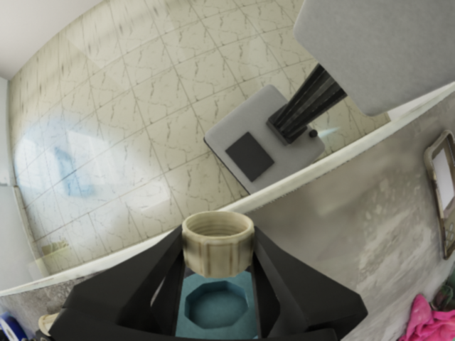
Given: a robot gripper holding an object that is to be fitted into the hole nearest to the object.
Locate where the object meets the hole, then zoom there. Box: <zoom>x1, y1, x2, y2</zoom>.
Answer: <zoom>120, 170, 280, 330</zoom>
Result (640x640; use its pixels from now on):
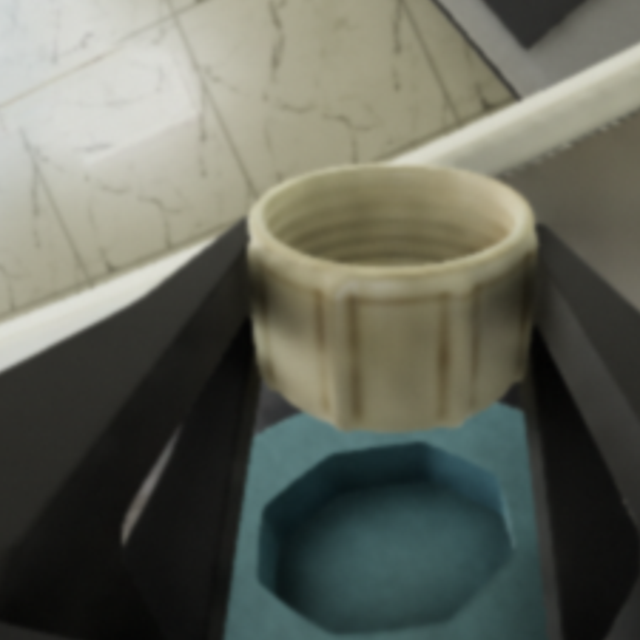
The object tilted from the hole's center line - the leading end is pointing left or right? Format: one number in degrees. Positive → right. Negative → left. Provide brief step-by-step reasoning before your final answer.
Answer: Leading end at (393,363)
20 mm back along its center line: (391,242)
If it were straight, that would be at (369,250)
The difference has a component of 23.9 px right
At about 7.46 px/mm, that's 23.9 / 7.46 = 3.2 mm
Its back end leans asin(3.2 / 20) = 9° that way, so its leading end points left
So: -9
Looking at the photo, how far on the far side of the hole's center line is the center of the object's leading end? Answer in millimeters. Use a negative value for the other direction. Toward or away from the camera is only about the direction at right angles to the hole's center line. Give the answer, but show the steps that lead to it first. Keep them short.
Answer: Leading end at (393,363), hole at (381,530)
Gap along the axis ≈ 31.6 mm
Pushed straight in, it lands at (424,500)
Its miss has a component of 20.1 px away from the camera
Scale that way ≈ 4.39 px/mm
Offset = 20.1 / 4.39 = 4.6 mm
So: 4.6
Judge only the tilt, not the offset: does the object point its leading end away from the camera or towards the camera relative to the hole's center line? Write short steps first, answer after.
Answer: Leading end at (393,363)
20 mm back along its center line: (391,242)
If it were straight, that would be at (369,250)
The difference has a component of 5.4 px away from the camera
At about 3.78 px/mm, that's 5.4 / 3.78 = 1.4 mm
Its back end leans asin(1.4 / 20) = 4° that way, so its leading end points towards the camera
So: Towards
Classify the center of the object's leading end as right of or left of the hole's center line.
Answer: Right
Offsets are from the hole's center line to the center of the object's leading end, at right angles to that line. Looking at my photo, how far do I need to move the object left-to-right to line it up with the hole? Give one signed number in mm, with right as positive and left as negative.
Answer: -8.0 mm
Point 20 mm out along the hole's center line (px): (358,450)
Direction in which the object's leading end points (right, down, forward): [0.00, 0.99, 0.15]
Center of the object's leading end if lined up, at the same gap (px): (343,394)
